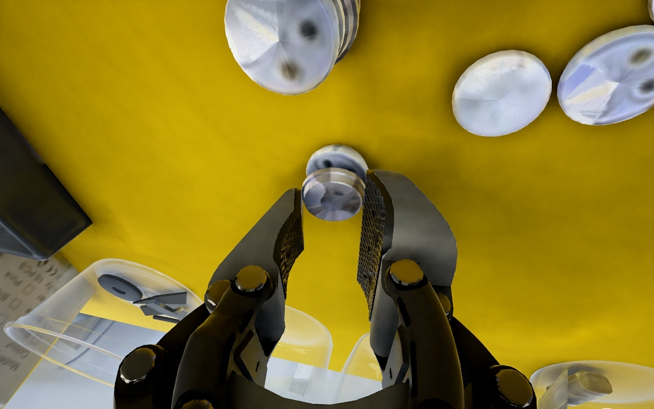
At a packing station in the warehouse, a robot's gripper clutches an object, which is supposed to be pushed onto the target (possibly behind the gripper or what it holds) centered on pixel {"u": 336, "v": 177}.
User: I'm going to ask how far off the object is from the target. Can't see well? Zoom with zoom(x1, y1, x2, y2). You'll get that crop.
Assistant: zoom(290, 130, 410, 250)
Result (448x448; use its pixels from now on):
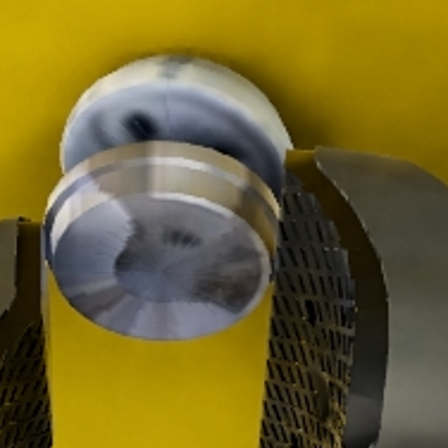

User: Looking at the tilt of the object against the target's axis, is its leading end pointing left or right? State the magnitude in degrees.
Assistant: left, 11 degrees

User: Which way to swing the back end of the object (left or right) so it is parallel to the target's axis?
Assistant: left

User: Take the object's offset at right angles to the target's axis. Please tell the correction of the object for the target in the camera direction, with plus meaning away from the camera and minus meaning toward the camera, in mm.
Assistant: -3.9 mm

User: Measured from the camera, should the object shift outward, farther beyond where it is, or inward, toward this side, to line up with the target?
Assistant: Inward
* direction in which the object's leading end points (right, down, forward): [0.05, -0.74, 0.68]
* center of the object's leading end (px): (163, 227)
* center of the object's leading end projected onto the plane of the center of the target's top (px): (170, 205)
